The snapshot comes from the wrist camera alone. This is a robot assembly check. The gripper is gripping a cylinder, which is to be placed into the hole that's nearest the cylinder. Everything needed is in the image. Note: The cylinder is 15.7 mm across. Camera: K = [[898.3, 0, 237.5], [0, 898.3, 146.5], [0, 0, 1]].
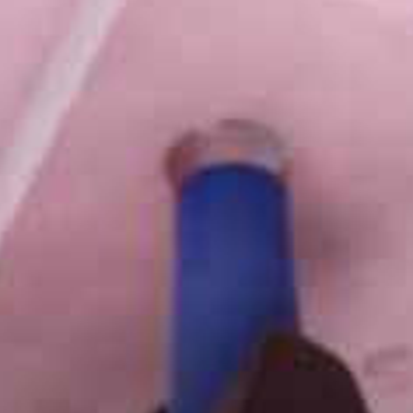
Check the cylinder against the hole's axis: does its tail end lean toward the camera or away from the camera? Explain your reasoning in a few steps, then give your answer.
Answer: If it were straight, the cylinder would be seen about 52° from end-on
It's seen about 48° from end-on
Its tail end leans 52 - 48 = 4° toward the camera, so its leading end points away from the camera
Answer: toward
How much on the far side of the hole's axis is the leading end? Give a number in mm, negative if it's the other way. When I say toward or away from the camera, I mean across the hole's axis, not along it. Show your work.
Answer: Leading end at (232,200), hole at (224,162)
Gap along the axis ≈ 7.2 mm
Pushed straight in, it lands at (223,160)
Its miss has a component of 2.0 px toward the camera
Scale that way ≈ 4.68 px/mm
Offset = 2.0 / 4.68 = 0.4 mm
Answer: -0.4
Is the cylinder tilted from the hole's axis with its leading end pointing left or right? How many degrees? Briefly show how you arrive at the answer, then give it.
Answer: Leading end at (232,200)
20 mm back along its center line: (236,327)
If it were straight, that would be at (262,330)
The difference has a component of 24.7 px left
At about 8.48 px/mm, that's 24.7 / 8.48 = 2.9 mm
Its tail end leans asin(2.9 / 20) = 8° that way, so its leading end points right
Answer: right, 8°
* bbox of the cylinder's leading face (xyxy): [173, 159, 290, 238]
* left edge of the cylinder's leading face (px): (174,207)
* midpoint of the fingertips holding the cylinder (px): (248,375)
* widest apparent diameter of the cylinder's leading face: 117 px
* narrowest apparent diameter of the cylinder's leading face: 78 px
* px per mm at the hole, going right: 7.2
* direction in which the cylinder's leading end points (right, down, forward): [-0.03, -0.70, 0.71]
